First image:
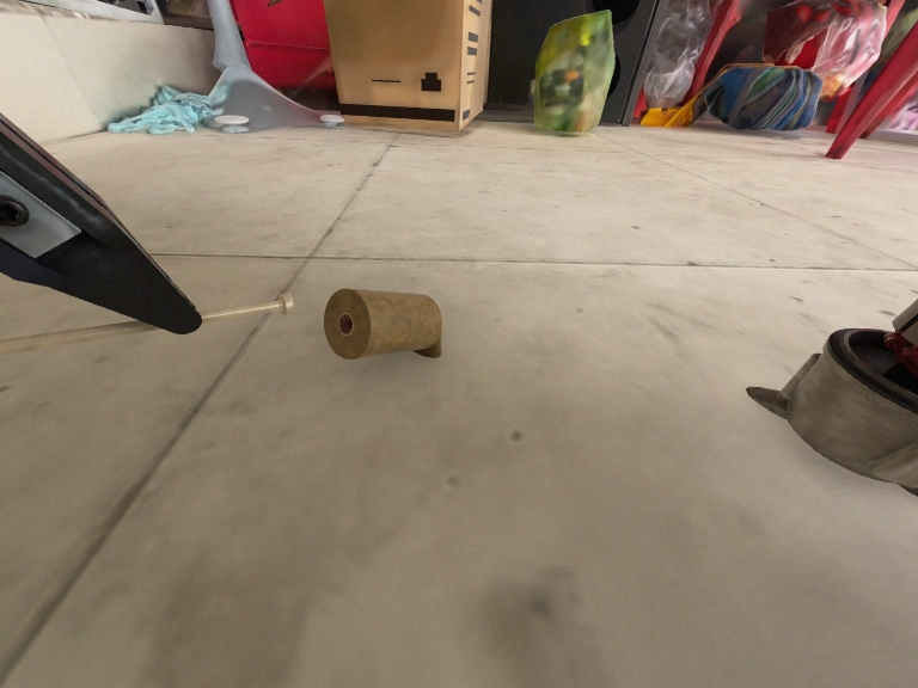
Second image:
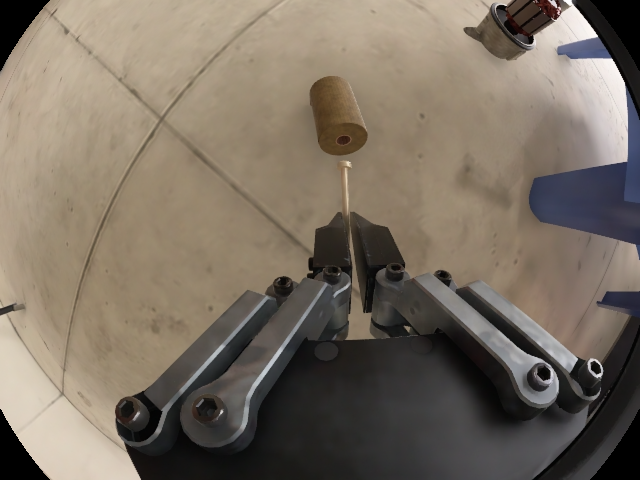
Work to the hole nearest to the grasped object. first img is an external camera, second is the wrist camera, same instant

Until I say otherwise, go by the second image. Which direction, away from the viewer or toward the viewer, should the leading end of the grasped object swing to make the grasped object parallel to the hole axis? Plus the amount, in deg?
13° away

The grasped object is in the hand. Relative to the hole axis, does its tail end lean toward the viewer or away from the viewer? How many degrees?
13° away

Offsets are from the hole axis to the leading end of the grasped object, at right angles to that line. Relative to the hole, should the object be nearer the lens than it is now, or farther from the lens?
Farther

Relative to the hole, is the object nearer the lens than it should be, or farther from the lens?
Nearer

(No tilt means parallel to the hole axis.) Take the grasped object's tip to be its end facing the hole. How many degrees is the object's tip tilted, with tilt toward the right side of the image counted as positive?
10°

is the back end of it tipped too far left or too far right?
left
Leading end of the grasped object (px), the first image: [292, 303]
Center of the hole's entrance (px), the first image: [345, 324]
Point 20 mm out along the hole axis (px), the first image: [302, 325]
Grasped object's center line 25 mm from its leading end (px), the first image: [211, 315]
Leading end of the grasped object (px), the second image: [343, 162]
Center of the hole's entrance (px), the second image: [343, 140]
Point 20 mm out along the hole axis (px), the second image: [349, 165]
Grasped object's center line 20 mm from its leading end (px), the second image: [345, 197]
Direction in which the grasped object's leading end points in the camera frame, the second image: [-0.01, -1.00, 0.09]
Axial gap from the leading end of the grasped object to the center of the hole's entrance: 23 mm
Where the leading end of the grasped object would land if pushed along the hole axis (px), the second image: [336, 133]
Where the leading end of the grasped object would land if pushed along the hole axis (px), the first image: [343, 304]

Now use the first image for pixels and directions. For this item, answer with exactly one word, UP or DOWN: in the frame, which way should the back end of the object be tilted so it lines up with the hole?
UP

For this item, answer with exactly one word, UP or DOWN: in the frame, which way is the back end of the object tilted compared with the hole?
DOWN
